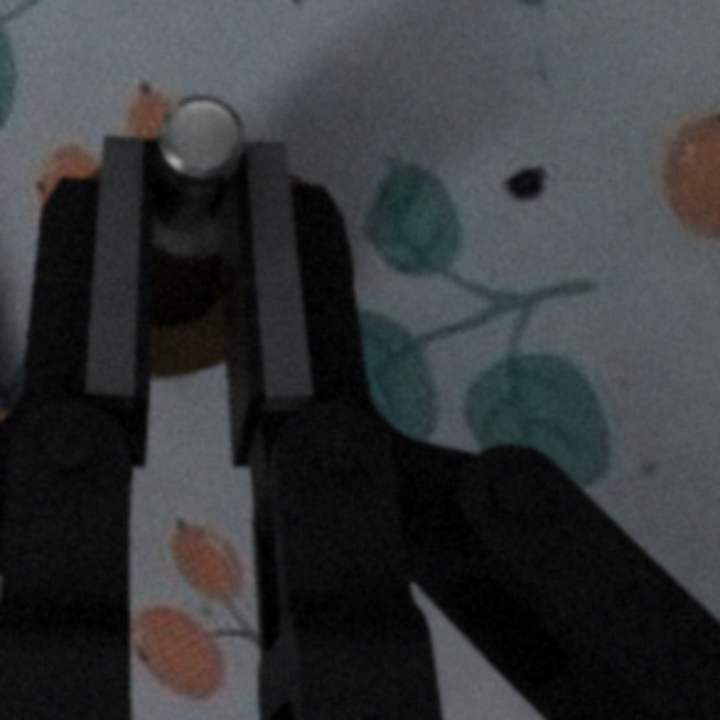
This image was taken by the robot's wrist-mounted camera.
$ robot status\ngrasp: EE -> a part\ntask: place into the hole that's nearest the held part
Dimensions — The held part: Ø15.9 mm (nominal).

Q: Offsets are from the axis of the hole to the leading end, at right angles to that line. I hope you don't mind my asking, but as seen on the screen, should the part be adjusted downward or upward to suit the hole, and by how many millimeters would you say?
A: Downward, 7.4 mm
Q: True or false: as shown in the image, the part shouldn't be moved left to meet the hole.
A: False
